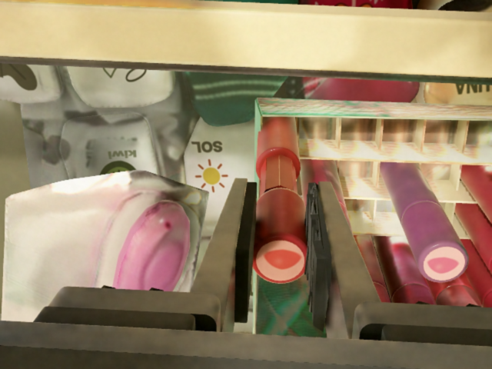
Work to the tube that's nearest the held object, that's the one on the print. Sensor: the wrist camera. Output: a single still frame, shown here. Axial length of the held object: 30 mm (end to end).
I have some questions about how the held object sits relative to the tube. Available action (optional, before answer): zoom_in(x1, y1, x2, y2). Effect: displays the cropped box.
zoom_in(190, 160, 330, 300)
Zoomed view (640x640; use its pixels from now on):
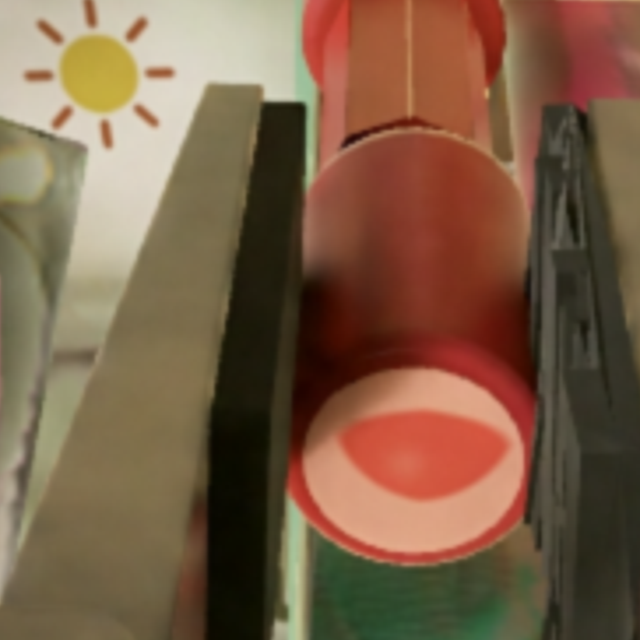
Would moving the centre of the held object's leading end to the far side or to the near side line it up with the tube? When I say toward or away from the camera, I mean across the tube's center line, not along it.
Near side
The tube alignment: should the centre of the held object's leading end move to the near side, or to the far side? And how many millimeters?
Near side, 2.2 mm
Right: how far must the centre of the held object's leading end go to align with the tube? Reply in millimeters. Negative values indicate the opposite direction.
-0.5
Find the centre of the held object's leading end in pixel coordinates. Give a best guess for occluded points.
(414, 229)
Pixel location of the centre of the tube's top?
(407, 194)
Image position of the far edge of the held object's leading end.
(416, 329)
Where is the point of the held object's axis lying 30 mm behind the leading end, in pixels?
(413, 460)
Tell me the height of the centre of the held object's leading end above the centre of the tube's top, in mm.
1.2 mm
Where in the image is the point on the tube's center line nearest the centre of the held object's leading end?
(407, 202)
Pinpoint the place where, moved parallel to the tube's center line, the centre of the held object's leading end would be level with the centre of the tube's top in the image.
(414, 221)
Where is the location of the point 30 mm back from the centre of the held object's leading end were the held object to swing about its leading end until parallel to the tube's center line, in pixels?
(419, 464)
